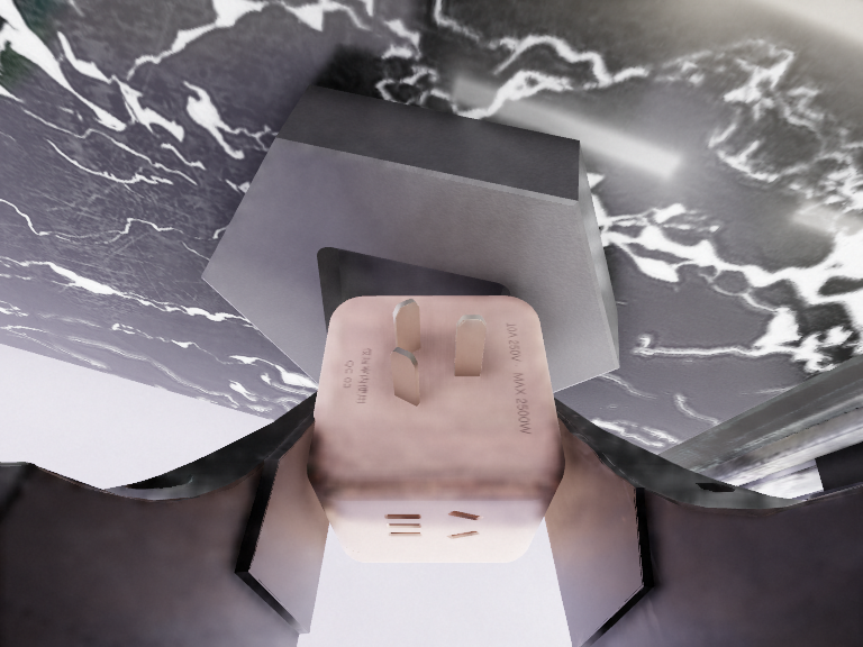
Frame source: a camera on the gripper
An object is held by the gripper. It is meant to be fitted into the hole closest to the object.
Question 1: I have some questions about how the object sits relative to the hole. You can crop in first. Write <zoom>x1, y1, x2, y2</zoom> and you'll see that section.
<zoom>140, 130, 620, 610</zoom>
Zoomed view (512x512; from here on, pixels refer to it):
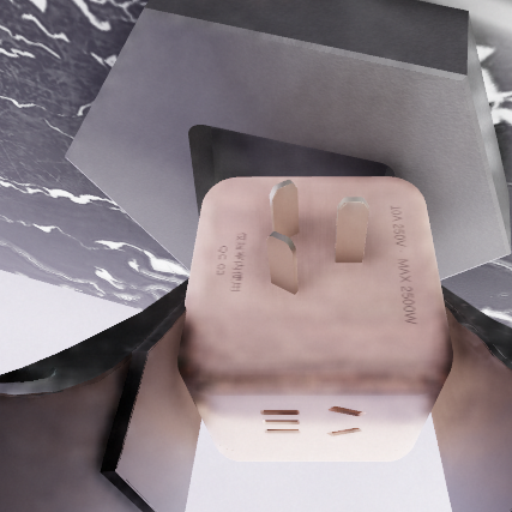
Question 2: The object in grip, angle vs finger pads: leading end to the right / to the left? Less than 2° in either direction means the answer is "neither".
neither
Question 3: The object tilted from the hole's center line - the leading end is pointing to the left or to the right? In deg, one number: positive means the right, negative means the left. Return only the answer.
-10
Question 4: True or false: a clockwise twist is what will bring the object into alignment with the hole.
True
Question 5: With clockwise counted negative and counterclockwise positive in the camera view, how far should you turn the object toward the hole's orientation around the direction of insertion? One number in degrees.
-7°
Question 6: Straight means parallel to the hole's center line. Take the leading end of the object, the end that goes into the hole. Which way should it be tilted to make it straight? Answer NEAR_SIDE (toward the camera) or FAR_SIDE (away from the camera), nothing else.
NEAR_SIDE
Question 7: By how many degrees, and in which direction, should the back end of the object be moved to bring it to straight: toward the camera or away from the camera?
6°, away from the camera
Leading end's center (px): (313, 235)
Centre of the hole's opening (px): (285, 206)
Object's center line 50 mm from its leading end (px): (314, 400)
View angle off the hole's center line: 55°
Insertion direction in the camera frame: [0.19, -0.80, 0.58]
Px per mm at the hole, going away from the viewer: 1.8
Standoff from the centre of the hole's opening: 9 mm
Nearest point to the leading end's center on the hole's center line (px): (279, 228)
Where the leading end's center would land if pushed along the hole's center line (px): (318, 212)
